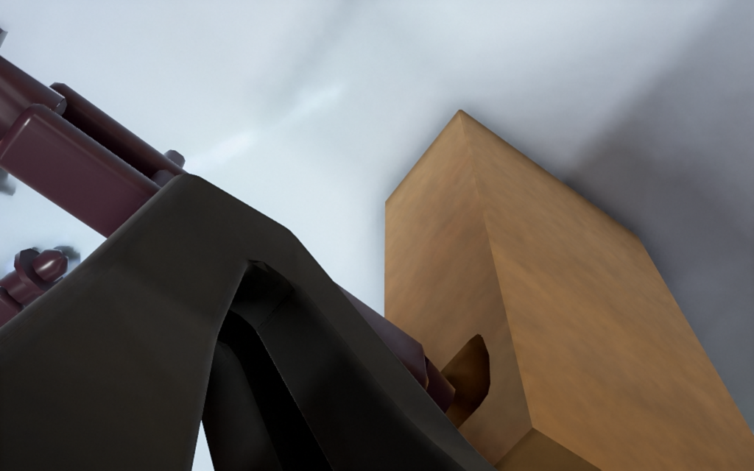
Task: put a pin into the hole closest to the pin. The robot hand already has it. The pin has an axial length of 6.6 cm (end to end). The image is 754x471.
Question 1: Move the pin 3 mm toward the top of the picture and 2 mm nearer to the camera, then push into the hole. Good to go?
Not yet. Swing the pin's tail end 3° toward the bottom of the picture and 5° further from the camera, pivoting on its leading end. Then make that move, and slide it straight in.
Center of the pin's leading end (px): (438, 405)
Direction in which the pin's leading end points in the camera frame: [0.76, 0.57, 0.32]

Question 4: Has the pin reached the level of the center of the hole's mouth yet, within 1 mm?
Yes
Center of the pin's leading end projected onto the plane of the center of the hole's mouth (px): (440, 406)
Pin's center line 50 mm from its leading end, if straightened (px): (36, 160)
